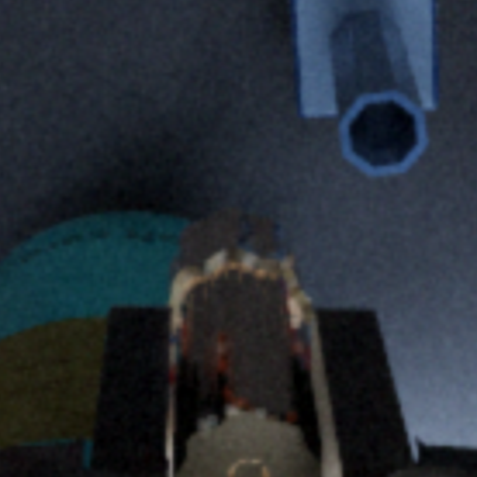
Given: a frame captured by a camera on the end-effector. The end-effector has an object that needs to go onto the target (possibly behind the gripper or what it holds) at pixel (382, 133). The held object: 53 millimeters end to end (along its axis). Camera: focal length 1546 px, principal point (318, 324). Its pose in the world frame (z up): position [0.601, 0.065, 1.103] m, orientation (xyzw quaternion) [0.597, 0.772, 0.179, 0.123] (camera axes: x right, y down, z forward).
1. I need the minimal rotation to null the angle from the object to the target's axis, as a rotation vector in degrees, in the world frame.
[3, 0, 0]

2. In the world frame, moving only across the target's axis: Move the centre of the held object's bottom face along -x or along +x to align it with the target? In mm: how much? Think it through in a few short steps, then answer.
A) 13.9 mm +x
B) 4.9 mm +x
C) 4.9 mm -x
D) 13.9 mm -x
Move right ≈ 21.7 mm, along [-0.31, 0.95, 0.00]
Move farther from the camera ≈ -7.5 mm, along [0.95, 0.31, 0.00]
x: 21.7 × -0.31 + -7.5 × 0.95 = -13.9 mm
=> D

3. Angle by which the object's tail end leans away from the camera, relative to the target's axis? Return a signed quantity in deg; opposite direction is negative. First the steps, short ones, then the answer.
If it were straight, the object would be seen about 23° from end-on
It's seen about 23° from end-on
Its tail end leans 23 - 23 = 0°
=> 0

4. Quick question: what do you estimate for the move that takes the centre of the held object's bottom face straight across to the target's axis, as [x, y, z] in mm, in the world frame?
[-13.8, 18.4, 0.0]

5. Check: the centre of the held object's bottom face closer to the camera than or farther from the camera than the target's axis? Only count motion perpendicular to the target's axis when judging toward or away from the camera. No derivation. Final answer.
Farther

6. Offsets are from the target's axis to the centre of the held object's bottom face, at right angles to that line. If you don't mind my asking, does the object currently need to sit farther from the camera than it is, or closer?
closer
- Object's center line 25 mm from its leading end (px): (239, 351)
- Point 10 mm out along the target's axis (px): (387, 156)
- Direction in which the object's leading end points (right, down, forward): [-0.08, -0.43, 0.90]
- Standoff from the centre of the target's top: 28.9 mm
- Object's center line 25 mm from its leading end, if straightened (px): (227, 350)
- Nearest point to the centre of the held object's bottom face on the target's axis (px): (396, 203)
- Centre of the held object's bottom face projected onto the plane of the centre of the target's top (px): (238, 190)
